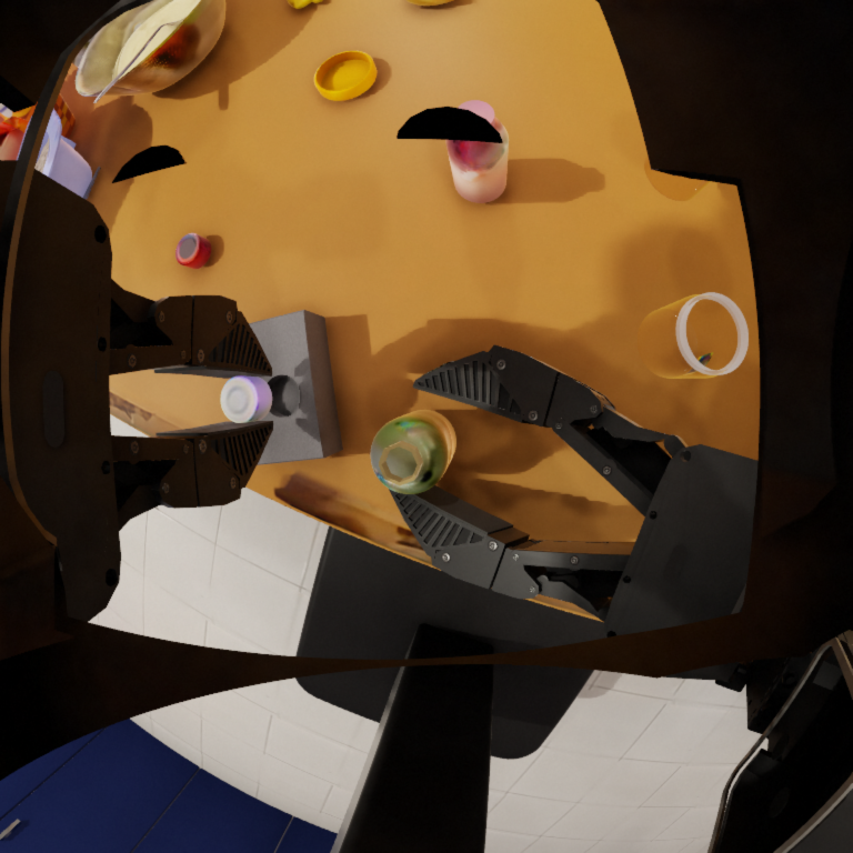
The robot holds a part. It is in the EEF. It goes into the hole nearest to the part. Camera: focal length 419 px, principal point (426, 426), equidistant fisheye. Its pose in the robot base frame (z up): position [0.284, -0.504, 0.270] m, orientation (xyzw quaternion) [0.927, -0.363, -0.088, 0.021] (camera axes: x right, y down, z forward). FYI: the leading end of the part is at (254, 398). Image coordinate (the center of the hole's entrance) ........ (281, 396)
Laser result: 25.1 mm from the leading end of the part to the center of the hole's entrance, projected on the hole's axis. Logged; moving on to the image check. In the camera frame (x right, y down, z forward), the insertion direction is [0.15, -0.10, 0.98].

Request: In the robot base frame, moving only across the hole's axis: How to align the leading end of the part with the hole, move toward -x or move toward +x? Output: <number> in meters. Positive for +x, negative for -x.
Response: 0.002

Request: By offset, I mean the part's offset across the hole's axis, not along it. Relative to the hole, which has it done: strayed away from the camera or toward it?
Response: away

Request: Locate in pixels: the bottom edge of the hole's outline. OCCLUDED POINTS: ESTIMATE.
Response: (283, 417)

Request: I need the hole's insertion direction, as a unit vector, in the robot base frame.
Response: [0.00, 0.00, -1.00]

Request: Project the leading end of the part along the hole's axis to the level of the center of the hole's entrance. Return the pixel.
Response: (277, 396)

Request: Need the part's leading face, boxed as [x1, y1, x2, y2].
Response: [235, 376, 273, 421]

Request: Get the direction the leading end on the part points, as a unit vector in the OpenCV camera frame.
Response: [0.13, -0.09, 0.99]

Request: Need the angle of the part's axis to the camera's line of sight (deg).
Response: 30.9°

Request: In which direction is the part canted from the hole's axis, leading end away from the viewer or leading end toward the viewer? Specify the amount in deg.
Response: Away, 1.3°

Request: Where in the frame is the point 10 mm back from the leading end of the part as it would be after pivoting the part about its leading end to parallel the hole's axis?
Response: (243, 399)

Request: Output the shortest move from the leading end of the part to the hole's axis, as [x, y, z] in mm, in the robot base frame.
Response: [2.3, -1.8, 0.0]

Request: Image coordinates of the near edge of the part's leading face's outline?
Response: (273, 397)

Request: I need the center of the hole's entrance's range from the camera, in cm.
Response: 24.1 cm

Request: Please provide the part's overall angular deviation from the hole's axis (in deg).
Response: 1.5°
